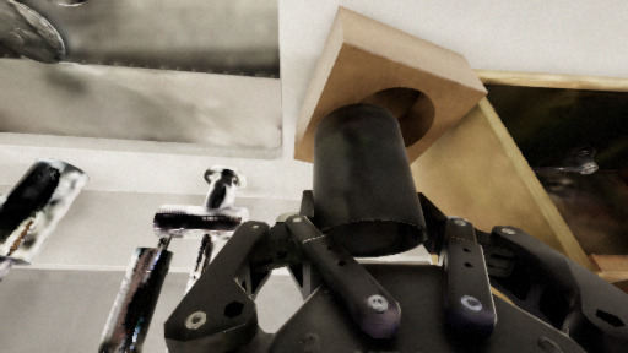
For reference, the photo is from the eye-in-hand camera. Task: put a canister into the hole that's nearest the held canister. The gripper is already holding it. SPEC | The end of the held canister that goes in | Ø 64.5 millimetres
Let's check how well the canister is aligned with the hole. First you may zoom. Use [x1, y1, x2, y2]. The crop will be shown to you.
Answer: [220, 10, 500, 290]
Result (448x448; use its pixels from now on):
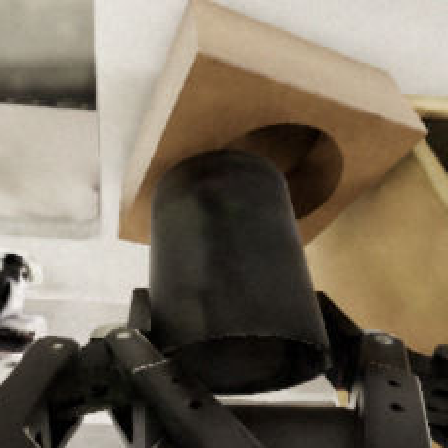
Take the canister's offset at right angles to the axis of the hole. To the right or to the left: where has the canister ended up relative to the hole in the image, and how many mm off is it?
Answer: To the left, 24.1 mm
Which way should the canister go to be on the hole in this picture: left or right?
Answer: right
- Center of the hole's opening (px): [267, 185]
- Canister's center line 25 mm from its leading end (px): [221, 241]
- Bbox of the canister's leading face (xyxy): [151, 146, 285, 241]
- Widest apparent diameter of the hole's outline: 151 px
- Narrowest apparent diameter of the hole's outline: 101 px
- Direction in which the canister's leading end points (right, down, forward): [0.01, -0.83, 0.56]
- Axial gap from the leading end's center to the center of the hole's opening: 1.9 mm
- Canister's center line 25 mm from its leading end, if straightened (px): [222, 241]
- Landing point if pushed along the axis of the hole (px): [216, 197]
